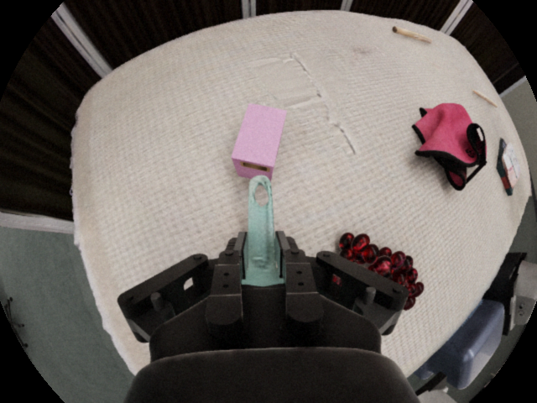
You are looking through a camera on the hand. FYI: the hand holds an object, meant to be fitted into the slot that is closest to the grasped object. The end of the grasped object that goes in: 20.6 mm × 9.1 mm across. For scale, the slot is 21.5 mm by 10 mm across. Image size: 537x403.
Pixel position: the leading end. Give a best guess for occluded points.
(260,176)
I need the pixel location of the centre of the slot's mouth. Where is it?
(255,166)
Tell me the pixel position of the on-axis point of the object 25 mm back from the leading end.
(260,205)
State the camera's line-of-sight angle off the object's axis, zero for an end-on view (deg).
74.1°
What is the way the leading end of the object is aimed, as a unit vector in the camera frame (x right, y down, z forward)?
[-0.03, -0.99, 0.15]
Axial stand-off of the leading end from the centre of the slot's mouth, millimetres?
8.3 mm
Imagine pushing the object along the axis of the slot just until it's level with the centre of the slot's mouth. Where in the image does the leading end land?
(262,167)
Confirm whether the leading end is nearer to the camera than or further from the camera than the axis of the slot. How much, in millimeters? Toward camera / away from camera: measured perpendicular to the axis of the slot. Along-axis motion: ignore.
Can't tell exactly from this view: somewhere between 8.0 mm nearer and 4.0 mm further. I'd look again from closer, or from another side.
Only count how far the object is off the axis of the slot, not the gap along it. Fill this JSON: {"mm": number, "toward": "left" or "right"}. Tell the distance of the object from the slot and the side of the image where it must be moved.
{"mm": 6.3, "toward": "left"}
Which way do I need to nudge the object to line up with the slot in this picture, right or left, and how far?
Left, 6.3 mm
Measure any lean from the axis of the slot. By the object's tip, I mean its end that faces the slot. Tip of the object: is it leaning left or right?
Left.
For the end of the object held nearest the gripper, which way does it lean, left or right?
right
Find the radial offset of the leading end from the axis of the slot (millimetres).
7.5 mm
